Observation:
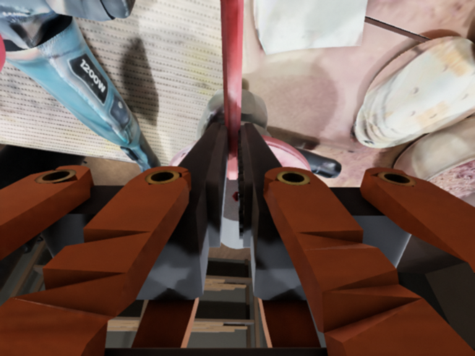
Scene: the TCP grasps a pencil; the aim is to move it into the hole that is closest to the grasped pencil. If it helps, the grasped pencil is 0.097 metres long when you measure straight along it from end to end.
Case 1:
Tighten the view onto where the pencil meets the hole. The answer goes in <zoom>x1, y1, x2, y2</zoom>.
<zoom>170, 120, 300, 250</zoom>
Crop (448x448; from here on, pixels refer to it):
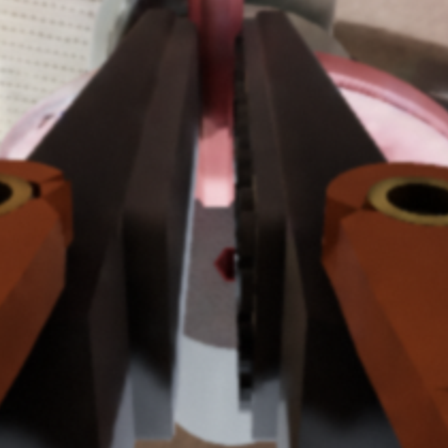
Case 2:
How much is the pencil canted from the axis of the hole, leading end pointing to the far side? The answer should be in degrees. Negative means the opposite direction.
-6
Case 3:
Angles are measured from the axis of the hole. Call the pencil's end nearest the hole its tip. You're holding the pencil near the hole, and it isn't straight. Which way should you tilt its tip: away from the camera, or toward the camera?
away
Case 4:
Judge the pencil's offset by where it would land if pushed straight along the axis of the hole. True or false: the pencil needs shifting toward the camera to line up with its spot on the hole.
False
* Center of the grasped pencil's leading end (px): (216,192)
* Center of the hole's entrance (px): (237,264)
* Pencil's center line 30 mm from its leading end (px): (215,44)
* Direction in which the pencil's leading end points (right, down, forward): [-0.01, 0.69, 0.72]
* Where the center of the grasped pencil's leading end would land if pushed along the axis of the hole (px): (216,293)
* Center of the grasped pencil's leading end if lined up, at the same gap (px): (241,160)
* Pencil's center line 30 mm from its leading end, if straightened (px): (216,58)
